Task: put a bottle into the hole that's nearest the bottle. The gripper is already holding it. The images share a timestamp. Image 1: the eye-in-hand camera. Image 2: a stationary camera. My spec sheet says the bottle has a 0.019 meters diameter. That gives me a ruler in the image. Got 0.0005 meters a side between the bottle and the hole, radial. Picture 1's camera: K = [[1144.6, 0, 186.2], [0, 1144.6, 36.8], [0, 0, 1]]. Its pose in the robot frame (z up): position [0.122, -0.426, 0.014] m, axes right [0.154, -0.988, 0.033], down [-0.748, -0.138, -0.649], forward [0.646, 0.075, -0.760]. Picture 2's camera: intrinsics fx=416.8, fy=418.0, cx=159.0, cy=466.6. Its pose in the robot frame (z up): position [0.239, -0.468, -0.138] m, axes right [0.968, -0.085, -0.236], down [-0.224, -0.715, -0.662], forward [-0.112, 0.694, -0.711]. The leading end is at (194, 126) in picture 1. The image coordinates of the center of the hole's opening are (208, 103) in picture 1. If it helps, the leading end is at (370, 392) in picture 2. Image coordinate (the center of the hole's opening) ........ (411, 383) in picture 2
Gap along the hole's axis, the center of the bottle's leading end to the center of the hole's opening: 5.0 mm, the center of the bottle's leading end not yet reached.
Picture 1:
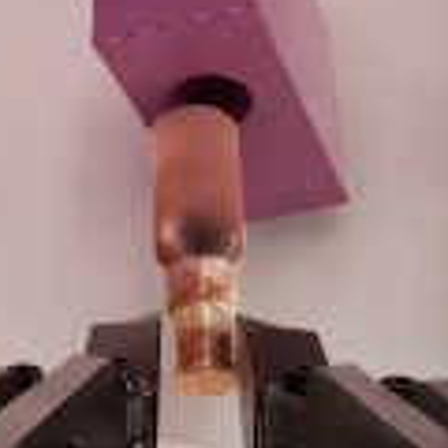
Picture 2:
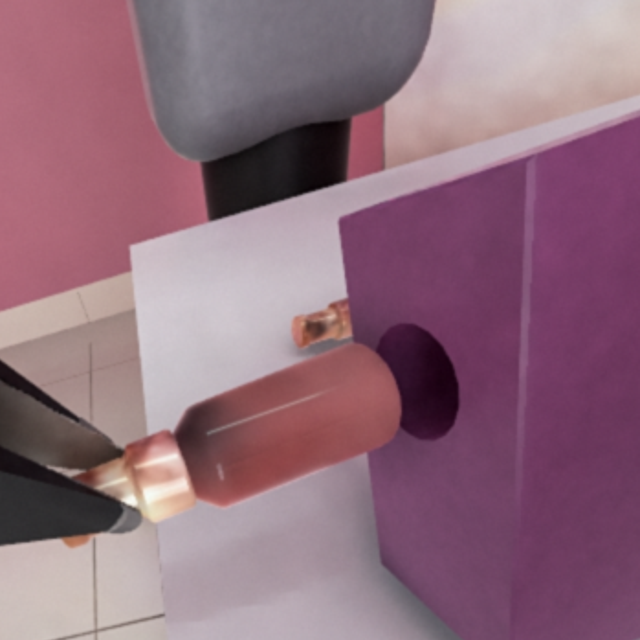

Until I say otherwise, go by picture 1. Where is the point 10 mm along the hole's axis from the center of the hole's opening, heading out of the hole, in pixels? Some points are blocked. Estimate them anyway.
(209, 140)
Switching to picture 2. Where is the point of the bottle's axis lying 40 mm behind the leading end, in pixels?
(158, 474)
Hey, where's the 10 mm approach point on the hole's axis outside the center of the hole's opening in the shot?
(355, 403)
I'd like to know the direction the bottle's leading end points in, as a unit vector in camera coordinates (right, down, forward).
[0.93, -0.36, 0.01]
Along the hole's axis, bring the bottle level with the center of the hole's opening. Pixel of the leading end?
(397, 382)
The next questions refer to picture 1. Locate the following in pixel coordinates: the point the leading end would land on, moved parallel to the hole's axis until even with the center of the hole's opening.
(193, 108)
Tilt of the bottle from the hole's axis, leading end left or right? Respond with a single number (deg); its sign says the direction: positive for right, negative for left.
-1
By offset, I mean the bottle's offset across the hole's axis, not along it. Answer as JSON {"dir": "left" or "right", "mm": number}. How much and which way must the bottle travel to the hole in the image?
{"dir": "right", "mm": 3.4}
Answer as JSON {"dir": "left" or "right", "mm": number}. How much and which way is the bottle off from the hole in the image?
{"dir": "left", "mm": 3.4}
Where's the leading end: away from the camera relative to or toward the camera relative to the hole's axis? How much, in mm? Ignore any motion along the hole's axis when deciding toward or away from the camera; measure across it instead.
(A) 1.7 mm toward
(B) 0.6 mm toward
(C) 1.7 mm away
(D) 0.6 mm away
C
